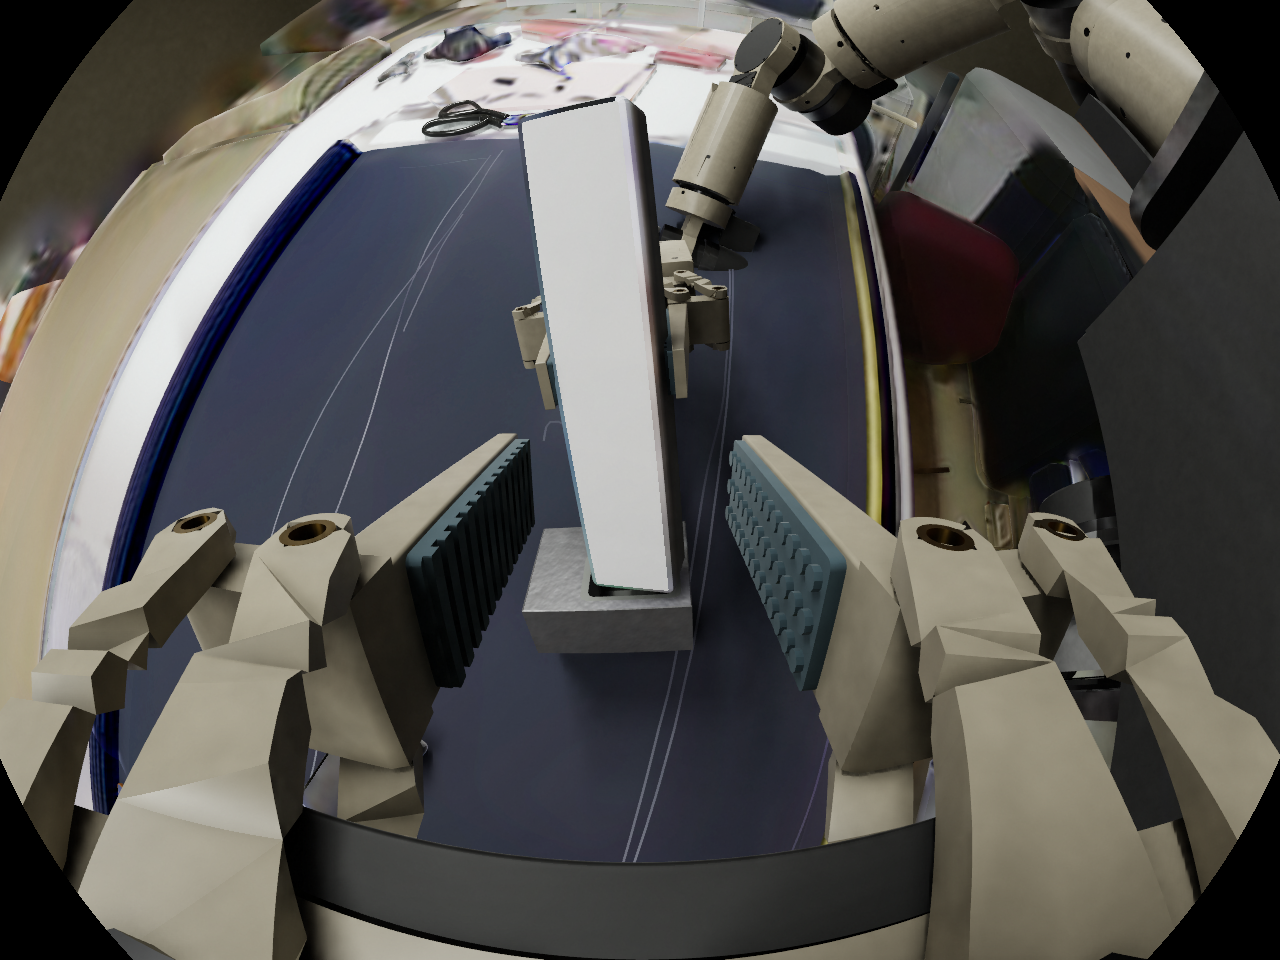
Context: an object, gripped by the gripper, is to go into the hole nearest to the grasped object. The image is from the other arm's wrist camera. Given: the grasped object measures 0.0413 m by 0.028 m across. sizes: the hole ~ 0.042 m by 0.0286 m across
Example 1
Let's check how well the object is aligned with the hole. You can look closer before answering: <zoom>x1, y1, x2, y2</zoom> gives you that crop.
<zoom>460, 320, 860, 720</zoom>
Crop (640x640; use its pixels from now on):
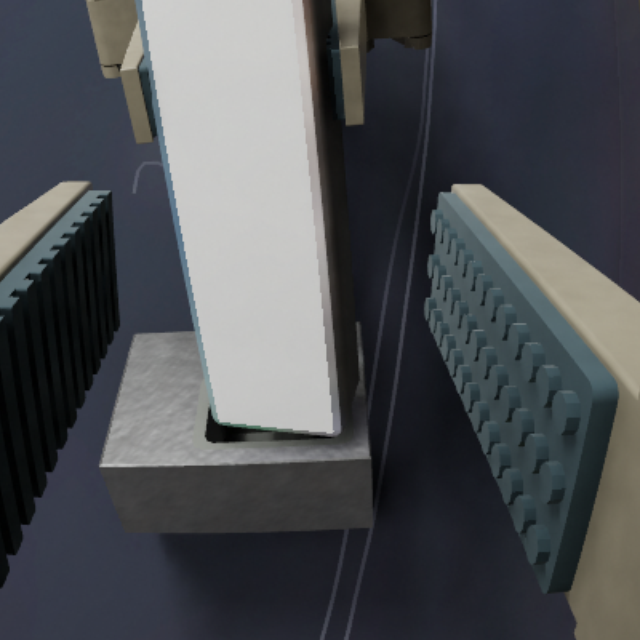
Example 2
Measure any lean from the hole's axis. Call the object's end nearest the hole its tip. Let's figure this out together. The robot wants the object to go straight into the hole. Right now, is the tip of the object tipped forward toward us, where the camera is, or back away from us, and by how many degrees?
Forward toward us, 5 degrees.
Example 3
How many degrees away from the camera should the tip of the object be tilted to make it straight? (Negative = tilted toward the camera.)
5°
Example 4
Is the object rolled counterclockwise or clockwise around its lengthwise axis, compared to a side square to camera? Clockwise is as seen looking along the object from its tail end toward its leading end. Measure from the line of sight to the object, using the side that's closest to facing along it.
Clockwise
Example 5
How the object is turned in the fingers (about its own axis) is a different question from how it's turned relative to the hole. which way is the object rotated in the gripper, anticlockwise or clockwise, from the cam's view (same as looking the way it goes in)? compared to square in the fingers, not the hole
clockwise
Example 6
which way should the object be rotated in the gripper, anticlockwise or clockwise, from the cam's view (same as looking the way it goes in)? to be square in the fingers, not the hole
anticlockwise
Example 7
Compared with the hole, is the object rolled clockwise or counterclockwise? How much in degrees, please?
Clockwise, 13 deg
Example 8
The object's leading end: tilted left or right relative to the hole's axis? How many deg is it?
0 deg
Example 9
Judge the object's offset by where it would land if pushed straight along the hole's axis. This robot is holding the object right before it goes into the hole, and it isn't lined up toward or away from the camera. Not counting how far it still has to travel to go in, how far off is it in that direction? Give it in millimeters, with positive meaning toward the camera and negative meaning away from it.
+4.0 mm
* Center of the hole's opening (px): [273, 407]
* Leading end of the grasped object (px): [288, 405]
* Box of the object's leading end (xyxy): [214, 373, 358, 440]
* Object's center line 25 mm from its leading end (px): [279, 339]
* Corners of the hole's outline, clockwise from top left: [212, 380], [338, 373], [341, 437], [203, 443]
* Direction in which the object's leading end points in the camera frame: [0.10, 0.87, 0.48]
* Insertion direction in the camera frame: [0.09, 0.83, 0.55]
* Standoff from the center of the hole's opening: 4.2 mm
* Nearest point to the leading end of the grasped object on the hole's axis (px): [272, 398]
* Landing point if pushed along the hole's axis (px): [289, 414]
